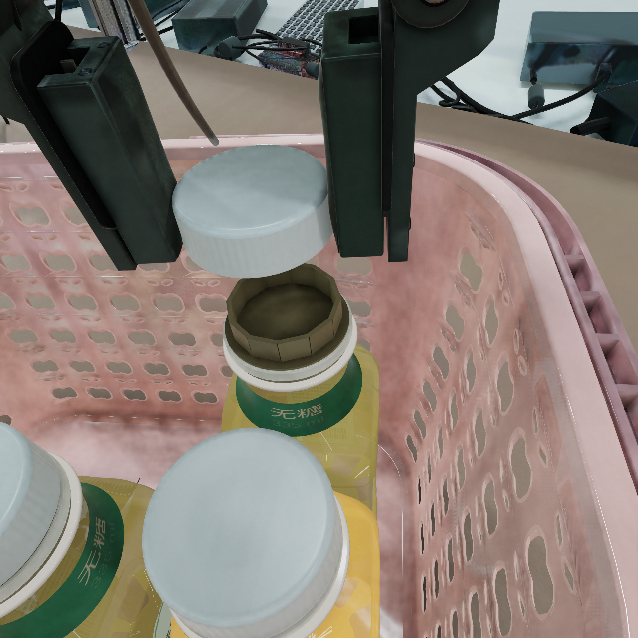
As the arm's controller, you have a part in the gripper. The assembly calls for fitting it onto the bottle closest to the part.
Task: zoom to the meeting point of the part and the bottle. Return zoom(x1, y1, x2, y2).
zoom(120, 140, 400, 420)
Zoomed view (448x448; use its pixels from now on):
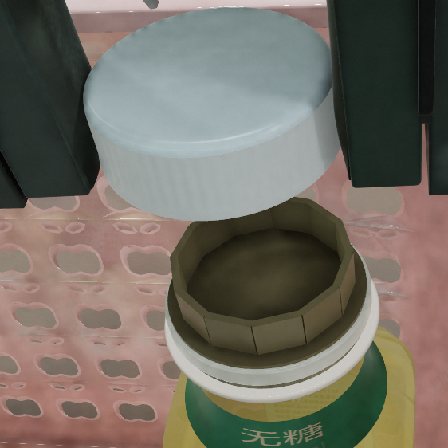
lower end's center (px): (222, 138)
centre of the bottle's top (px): (260, 253)
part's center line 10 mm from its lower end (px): (211, 84)
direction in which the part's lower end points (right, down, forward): [0.08, 0.66, 0.75]
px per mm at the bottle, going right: 5.6
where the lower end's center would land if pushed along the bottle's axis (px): (245, 242)
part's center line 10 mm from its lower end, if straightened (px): (211, 84)
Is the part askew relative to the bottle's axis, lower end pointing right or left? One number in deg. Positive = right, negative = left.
0.2
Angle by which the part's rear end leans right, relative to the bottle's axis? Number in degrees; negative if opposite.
-0.2
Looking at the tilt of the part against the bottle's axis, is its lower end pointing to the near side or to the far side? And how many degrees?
far side, 1.0°
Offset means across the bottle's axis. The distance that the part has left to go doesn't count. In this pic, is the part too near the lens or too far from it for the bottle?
Too far
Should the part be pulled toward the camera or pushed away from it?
pulled
